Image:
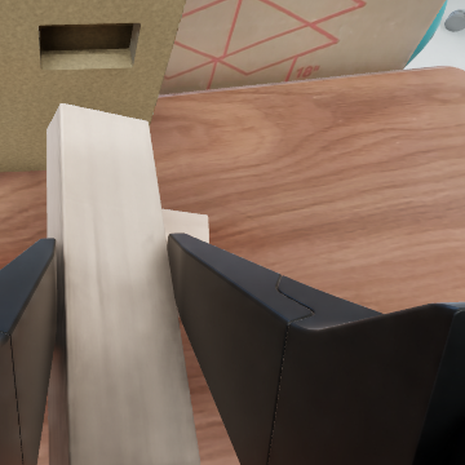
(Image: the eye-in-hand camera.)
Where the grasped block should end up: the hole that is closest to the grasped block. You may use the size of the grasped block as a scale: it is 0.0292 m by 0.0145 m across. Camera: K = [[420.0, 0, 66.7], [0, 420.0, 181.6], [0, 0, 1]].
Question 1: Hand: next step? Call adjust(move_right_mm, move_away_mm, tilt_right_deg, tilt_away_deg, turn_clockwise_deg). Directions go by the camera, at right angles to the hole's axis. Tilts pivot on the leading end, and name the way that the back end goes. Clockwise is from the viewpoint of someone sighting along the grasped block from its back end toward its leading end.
adjust(0.2, 0.1, 2, -1, -19)
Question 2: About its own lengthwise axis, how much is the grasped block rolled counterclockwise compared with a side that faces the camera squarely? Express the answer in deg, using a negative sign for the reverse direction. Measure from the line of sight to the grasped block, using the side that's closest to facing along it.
-26
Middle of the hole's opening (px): (88,47)
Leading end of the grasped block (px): (96,125)
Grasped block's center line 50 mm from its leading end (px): (109,282)
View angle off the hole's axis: 42°
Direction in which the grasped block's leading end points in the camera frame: [-0.03, -0.87, 0.49]
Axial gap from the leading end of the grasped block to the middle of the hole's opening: 35 mm
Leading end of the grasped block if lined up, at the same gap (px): (97,125)
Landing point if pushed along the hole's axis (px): (87,47)
